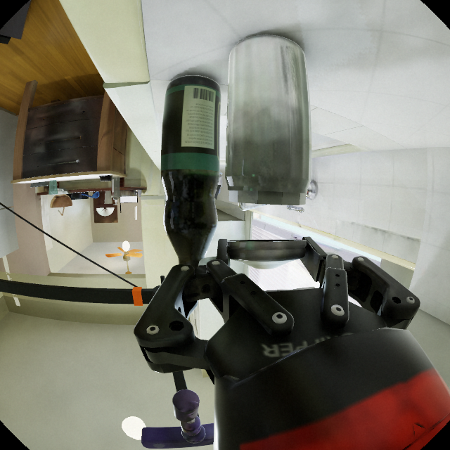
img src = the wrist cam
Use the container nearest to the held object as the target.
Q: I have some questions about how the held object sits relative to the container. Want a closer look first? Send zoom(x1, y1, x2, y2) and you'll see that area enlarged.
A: zoom(230, 170, 360, 300)
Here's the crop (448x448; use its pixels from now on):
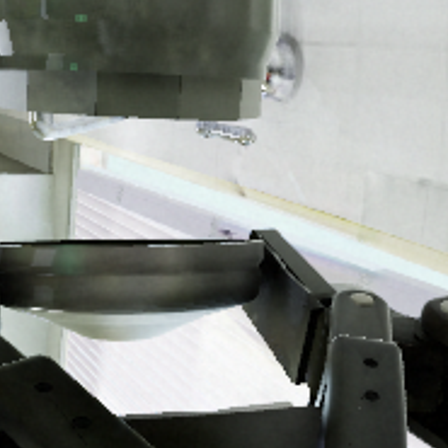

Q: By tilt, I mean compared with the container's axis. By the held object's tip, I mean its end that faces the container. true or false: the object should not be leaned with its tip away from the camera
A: true

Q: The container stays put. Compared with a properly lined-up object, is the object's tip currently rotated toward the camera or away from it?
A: The tip is rotated 13° away from the camera.

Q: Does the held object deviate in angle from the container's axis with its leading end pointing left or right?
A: left

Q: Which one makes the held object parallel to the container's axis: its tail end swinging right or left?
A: left

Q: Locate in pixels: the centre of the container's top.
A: x=127, y=111

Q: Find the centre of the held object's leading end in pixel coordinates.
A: x=122, y=242

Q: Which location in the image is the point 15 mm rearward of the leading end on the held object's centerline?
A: x=122, y=304

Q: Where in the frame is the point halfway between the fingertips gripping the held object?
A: x=117, y=258

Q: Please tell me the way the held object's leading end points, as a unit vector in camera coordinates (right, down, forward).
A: [-0.01, -1.00, 0.05]

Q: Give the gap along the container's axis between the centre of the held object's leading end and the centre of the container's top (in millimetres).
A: 31

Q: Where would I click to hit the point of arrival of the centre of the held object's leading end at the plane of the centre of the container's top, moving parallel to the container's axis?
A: x=130, y=111
